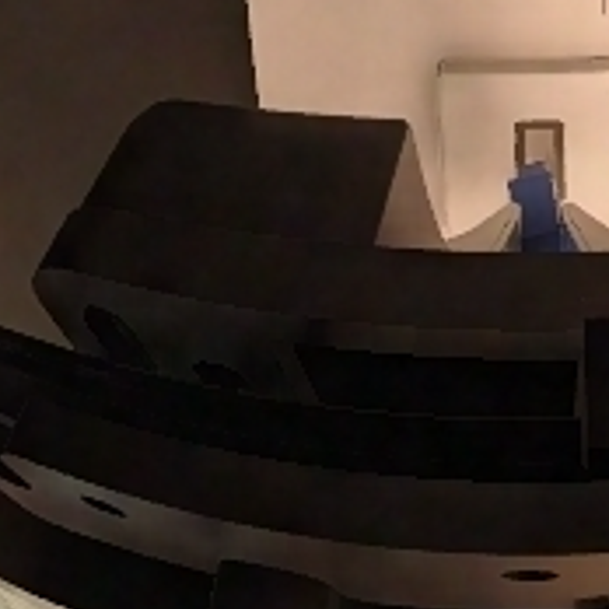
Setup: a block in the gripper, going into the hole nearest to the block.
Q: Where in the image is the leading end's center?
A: (540, 197)

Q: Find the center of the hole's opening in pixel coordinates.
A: (540, 162)

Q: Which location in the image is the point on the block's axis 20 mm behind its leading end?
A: (542, 239)

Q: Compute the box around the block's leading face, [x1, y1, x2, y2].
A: [516, 159, 564, 232]

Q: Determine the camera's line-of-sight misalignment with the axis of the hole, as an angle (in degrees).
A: 28.5 deg

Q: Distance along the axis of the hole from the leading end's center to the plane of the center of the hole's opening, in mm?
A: 20.1 mm

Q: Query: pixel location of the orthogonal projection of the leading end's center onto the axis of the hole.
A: (541, 203)

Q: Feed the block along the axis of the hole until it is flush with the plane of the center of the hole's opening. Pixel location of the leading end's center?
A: (539, 156)

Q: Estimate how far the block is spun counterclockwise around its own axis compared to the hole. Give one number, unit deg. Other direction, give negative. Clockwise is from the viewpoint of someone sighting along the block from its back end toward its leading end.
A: 12.9

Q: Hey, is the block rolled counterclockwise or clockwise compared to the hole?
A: Counterclockwise

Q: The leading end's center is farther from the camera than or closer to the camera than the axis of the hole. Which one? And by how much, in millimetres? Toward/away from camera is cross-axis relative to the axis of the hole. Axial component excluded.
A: Closer, 1.7 mm

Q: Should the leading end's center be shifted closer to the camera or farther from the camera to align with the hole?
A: Farther

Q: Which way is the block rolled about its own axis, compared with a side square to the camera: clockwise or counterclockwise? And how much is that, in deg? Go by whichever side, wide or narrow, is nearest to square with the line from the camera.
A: Counterclockwise, 12.6 deg

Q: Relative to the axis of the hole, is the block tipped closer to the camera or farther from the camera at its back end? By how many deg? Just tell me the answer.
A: Closer, 4.0 deg

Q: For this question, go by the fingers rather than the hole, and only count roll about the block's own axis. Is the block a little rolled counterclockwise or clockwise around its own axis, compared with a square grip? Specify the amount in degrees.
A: Counterclockwise, 14.0 deg
